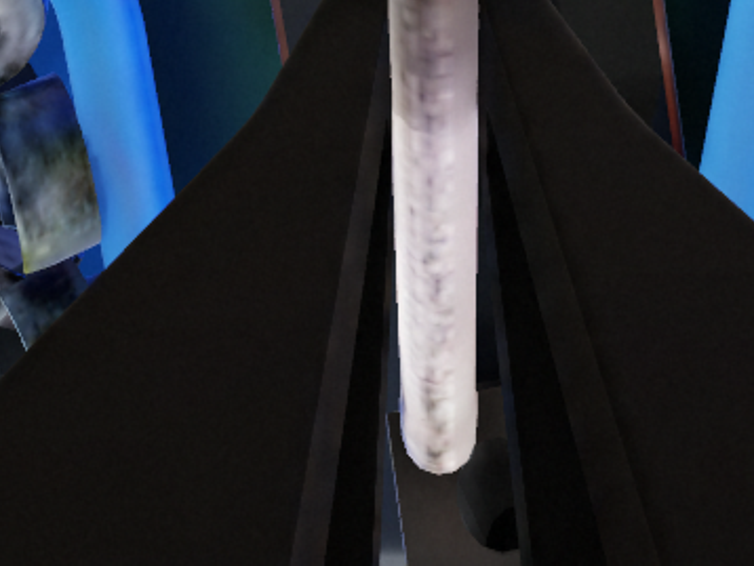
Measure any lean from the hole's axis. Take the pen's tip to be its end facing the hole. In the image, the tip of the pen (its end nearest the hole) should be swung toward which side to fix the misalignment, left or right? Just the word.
right
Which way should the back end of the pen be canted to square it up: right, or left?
It should be canted left.
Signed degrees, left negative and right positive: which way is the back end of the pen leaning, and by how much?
+8°
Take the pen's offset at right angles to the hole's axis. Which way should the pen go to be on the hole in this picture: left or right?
right
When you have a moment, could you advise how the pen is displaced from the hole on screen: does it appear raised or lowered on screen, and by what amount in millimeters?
Raised, 4 mm
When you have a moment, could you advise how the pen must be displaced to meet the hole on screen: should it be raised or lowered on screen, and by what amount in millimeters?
Lowered, 4 mm
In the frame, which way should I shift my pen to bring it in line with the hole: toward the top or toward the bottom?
bottom
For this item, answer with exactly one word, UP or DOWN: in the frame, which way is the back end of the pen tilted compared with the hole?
UP
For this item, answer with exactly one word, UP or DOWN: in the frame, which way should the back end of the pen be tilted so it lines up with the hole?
DOWN
